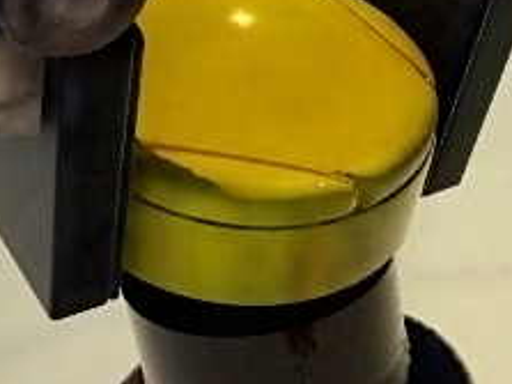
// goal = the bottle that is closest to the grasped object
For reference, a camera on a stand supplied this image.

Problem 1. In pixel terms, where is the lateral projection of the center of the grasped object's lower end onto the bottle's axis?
(245, 178)

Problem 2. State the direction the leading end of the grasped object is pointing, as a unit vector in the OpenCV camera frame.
[-0.23, 0.68, 0.70]

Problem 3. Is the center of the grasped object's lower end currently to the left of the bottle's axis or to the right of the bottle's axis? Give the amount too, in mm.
0.1 mm right

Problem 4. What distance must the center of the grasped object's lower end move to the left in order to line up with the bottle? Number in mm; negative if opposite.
0.1

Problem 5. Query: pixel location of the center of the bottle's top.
(259, 255)

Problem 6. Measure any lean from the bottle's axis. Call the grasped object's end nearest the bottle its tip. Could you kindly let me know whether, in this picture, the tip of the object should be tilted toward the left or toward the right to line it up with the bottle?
The tip should be tilted toward the right.

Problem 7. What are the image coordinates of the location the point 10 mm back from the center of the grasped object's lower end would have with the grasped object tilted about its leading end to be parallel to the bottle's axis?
(230, 97)

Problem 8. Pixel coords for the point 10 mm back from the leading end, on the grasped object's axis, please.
(251, 108)

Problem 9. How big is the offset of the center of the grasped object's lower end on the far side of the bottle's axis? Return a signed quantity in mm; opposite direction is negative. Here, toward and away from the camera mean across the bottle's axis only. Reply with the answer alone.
0.4

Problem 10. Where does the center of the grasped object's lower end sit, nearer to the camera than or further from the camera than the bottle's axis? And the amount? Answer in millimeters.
0.4 mm further

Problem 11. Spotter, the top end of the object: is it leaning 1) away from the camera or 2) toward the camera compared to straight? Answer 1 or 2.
2

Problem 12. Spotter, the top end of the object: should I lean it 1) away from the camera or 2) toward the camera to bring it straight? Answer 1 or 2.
1

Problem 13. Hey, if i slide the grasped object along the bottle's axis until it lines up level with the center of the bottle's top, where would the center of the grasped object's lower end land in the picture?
(260, 253)

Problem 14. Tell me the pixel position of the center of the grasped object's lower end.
(245, 176)
